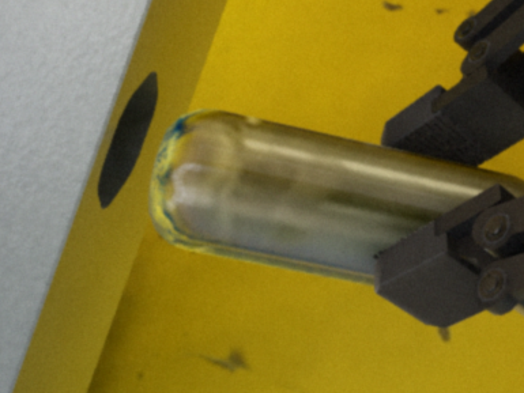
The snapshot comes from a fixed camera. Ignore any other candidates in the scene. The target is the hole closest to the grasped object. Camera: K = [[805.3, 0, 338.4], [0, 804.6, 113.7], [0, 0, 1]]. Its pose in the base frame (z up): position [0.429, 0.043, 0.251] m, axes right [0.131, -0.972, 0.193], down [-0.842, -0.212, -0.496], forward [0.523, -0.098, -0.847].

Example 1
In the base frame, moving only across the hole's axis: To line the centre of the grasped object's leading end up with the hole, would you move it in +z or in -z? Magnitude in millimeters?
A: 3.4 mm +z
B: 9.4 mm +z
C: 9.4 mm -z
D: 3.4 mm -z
D
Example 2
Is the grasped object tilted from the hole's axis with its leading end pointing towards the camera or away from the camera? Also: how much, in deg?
Towards, 6°
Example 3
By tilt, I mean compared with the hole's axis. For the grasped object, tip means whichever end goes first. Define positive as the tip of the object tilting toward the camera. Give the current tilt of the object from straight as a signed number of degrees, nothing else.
6
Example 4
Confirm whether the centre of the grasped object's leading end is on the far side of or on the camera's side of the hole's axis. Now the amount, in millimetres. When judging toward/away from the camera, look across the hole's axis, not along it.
Camera's side, 5.5 mm
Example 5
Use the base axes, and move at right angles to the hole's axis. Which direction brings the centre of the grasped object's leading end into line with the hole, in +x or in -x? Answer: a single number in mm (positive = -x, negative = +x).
-5.6
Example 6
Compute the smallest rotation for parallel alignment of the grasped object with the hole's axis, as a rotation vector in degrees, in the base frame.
[-2, 0, -10]
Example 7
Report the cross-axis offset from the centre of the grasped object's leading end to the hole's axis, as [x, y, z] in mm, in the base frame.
[5.6, -0.9, -3.4]
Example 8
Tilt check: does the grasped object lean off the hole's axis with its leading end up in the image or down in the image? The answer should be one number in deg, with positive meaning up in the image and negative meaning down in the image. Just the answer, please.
-8
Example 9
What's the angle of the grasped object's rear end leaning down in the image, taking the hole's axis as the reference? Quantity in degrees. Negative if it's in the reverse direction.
-8
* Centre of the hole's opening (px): [129, 140]
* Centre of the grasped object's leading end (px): [154, 169]
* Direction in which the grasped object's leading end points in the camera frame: [-0.97, -0.22, -0.13]
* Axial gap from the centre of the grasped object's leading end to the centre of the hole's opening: 7.8 mm
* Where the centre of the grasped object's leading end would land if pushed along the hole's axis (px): [116, 155]
